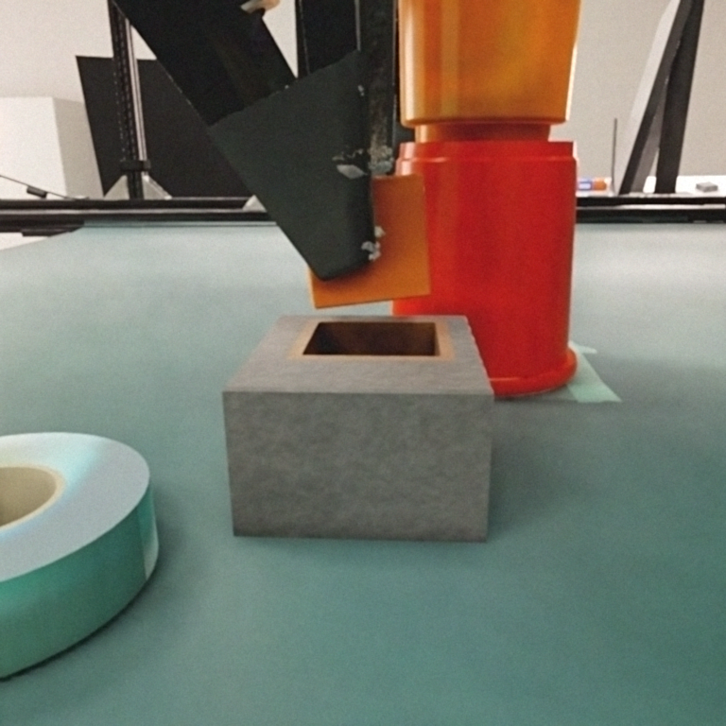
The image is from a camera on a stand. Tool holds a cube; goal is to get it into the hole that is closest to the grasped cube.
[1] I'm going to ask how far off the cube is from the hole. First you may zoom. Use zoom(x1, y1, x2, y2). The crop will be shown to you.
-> zoom(240, 180, 520, 460)
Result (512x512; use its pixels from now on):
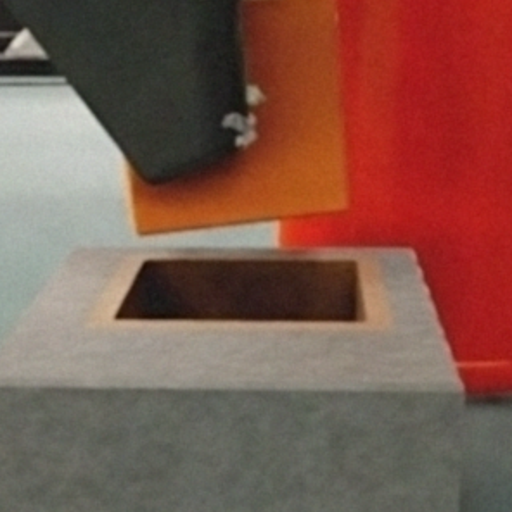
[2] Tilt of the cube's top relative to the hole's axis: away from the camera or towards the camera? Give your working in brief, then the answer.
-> Leading end at (231,208)
10 mm back along its center line: (223,126)
If it were straight, that would be at (230,126)
The difference has a component of 0.3 px away from the camera
At about 1.13 px/mm, that's 0.3 / 1.13 = 0.3 mm
Its top leans asin(0.3 / 10) = 2° that way, so its leading end points towards the camera
Answer: Away
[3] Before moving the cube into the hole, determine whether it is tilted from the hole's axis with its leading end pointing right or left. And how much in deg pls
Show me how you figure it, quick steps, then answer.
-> Leading end at (231,208)
10 mm back along its center line: (223,126)
If it were straight, that would be at (230,126)
The difference has a component of 7.2 px left
At about 8.34 px/mm, that's 7.2 / 8.34 = 0.9 mm
Its top leans asin(0.9 / 10) = 5° that way, so its leading end points right
Answer: Right, 5°
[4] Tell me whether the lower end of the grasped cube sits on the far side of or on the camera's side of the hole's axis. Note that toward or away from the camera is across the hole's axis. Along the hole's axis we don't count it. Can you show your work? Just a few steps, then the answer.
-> Leading end at (231,208), hole at (244,287)
Gap along the axis ≈ 7.9 mm
Pushed straight in, it lands at (232,270)
Its miss has a component of 16.9 px away from the camera
Scale that way ≈ 2.12 px/mm
Offset = 16.9 / 2.12 = 8.0 mm
Answer: Far side
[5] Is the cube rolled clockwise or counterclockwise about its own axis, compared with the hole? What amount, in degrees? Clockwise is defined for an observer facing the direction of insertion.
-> Counterclockwise, 10°
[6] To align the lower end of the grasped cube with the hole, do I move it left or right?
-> Right
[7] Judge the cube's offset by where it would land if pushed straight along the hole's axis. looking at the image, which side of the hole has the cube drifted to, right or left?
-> left
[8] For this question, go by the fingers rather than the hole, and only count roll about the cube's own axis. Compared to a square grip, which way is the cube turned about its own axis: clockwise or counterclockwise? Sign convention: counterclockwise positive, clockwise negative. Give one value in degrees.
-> 15
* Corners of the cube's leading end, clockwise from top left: (127,204), (311,183), (351,213), (135,238)
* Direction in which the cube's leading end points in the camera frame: [0.10, 0.96, 0.27]
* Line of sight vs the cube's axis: 80°
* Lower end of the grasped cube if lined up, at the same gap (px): (244,222)
